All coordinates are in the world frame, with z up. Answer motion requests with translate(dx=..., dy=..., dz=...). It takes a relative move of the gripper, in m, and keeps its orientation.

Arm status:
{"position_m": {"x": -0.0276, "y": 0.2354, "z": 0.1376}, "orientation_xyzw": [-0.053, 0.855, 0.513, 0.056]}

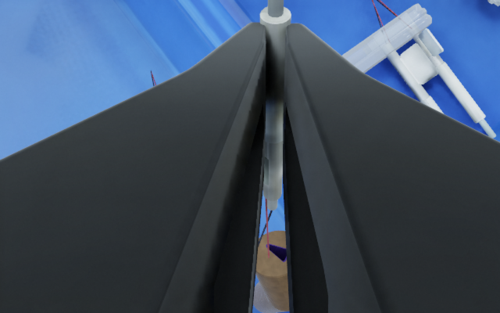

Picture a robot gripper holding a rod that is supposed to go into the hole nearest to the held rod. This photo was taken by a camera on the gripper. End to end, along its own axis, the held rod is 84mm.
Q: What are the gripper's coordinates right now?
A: {"x": -0.0276, "y": 0.2354, "z": 0.1376}
